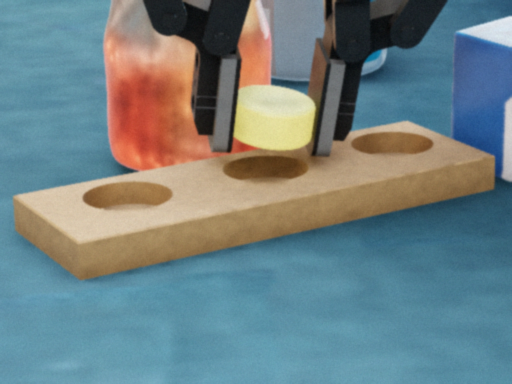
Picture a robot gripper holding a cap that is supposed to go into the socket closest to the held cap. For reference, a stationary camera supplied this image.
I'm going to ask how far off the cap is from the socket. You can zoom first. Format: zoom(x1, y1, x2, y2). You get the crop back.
zoom(200, 60, 370, 230)
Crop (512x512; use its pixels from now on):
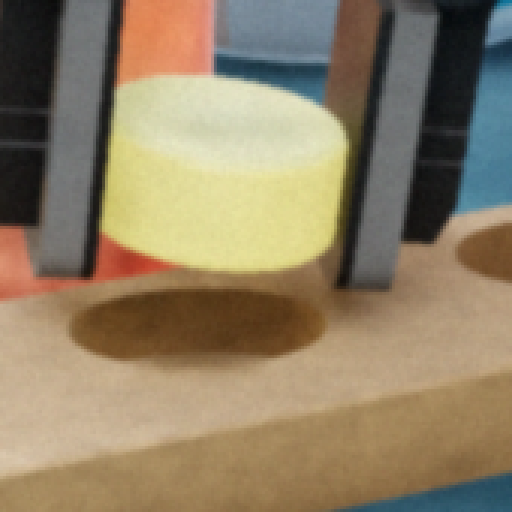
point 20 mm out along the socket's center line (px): (194, 162)
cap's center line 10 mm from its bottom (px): (220, 147)
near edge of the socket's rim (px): (198, 367)

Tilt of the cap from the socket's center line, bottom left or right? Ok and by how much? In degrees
left, 8°

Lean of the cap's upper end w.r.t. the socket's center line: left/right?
right
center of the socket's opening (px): (197, 326)
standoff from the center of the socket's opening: 11 mm

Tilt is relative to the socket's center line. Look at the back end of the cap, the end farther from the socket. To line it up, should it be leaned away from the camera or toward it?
Away
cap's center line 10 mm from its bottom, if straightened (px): (207, 143)

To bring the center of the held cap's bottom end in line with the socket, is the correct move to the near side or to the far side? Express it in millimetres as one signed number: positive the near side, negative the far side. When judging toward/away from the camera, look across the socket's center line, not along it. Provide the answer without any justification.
4

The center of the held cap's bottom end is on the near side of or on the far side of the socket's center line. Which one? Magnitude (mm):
far side, 4 mm

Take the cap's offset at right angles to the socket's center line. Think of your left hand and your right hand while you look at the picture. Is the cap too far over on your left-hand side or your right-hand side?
It's too far over on the right-hand side.

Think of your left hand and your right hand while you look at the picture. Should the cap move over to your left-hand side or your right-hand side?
It should move over to the left-hand side.
